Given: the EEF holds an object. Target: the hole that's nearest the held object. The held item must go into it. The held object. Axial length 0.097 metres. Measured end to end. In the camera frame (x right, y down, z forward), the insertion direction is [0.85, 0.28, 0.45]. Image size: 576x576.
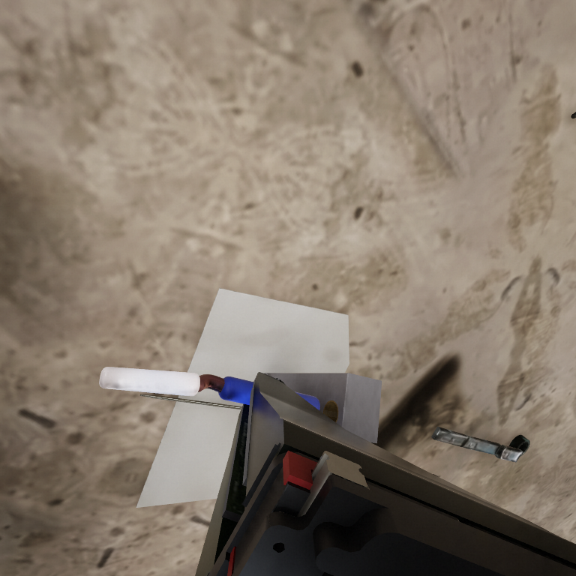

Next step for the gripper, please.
Shift the object 1.8 mm toward the bottom of the picture and 4.2 mm toward the viewer. Then slide it straight in.

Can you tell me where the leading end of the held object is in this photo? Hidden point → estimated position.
(316, 407)

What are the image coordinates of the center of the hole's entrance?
(330, 413)

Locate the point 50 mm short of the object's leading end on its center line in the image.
(220, 392)

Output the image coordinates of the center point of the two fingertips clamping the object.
(277, 398)

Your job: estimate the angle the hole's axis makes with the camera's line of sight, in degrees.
53 degrees

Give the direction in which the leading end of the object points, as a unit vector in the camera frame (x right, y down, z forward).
[0.83, 0.28, 0.48]

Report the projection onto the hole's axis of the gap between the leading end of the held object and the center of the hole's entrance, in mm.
5.6 mm

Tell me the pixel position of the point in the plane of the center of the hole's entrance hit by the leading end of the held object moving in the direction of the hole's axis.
(325, 409)

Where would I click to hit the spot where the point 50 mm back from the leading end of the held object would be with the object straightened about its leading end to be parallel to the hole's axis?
(219, 390)
